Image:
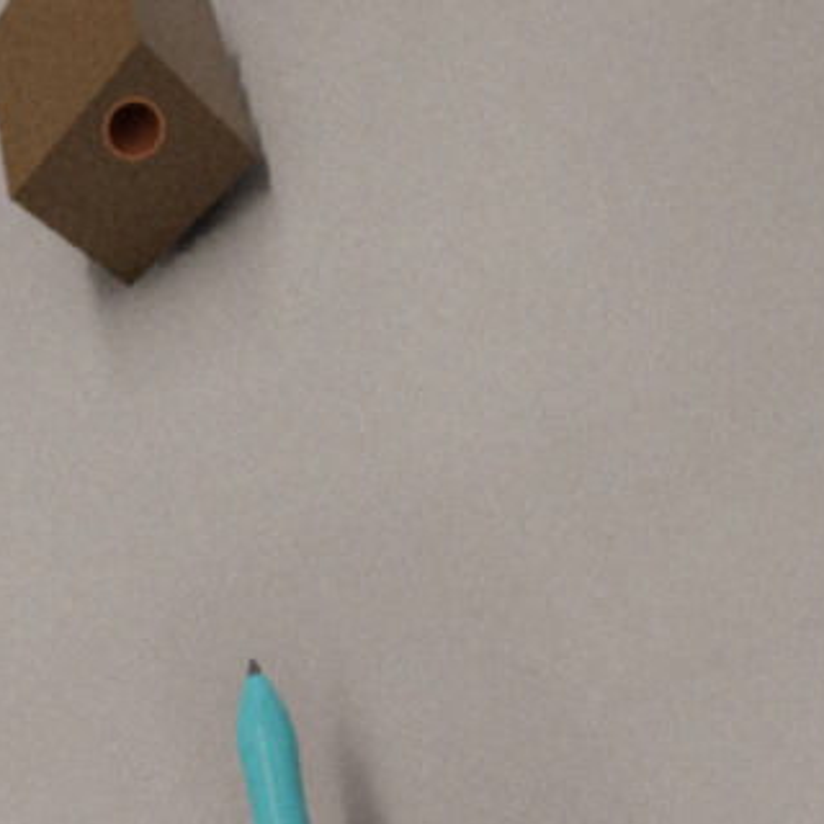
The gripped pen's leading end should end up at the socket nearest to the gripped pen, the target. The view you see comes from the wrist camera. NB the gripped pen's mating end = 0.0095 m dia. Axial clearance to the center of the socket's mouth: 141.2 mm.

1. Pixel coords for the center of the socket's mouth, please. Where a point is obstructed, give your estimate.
(134, 129)
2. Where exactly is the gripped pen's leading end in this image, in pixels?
(252, 658)
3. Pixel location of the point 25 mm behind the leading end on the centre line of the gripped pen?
(274, 784)
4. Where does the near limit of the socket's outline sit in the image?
(127, 102)
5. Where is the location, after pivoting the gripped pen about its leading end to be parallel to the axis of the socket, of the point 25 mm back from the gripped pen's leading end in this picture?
(284, 795)
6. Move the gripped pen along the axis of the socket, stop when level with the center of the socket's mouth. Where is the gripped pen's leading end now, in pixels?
(117, 89)
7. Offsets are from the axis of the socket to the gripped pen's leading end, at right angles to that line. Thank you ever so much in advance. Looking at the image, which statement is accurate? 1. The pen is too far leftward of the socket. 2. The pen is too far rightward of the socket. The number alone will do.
1
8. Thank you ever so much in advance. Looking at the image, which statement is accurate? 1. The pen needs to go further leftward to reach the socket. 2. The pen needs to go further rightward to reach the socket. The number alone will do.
2
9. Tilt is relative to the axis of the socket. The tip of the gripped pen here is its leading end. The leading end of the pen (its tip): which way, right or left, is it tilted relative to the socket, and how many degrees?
Right, 3°
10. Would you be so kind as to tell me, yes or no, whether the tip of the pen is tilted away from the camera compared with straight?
Yes
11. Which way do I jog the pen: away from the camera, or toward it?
away
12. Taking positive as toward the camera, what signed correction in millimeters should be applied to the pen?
-9.1 mm
